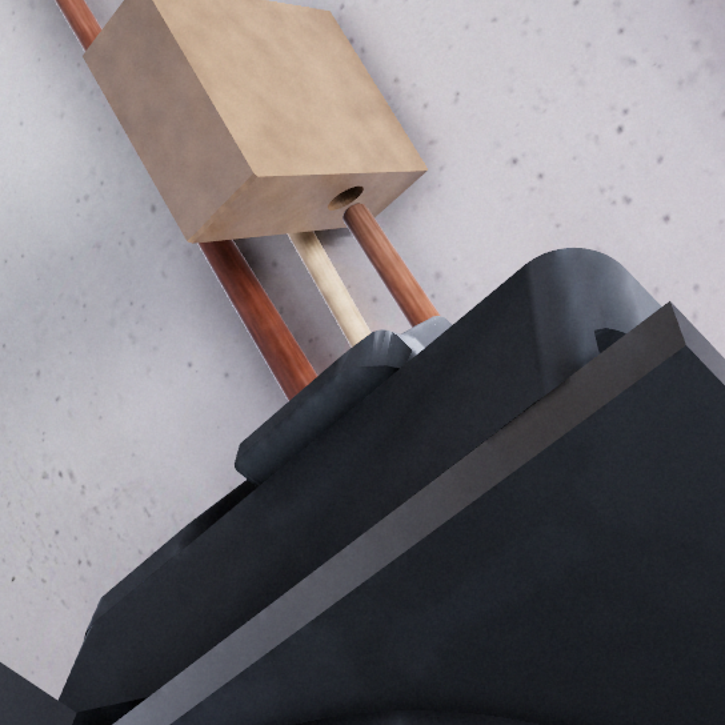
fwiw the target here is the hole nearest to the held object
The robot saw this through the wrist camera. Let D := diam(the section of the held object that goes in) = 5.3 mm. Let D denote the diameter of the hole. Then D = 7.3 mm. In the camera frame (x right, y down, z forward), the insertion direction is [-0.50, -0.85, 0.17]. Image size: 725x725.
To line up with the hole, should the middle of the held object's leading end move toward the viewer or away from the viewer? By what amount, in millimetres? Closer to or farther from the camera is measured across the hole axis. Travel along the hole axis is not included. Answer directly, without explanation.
0 mm
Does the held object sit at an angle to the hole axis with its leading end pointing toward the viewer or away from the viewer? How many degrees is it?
Away, 5°
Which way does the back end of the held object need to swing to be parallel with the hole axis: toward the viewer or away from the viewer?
Away
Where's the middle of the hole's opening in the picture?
(345, 198)
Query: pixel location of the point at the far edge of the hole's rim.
(349, 203)
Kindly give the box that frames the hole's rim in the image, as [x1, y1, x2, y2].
[327, 185, 363, 210]
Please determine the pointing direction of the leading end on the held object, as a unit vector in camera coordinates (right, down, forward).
[-0.52, -0.81, 0.26]
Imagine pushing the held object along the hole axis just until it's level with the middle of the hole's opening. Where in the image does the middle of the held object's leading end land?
(345, 198)
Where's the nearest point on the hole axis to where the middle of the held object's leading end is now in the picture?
(352, 209)
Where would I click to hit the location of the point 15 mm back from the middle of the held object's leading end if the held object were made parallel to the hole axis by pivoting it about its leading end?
(394, 280)
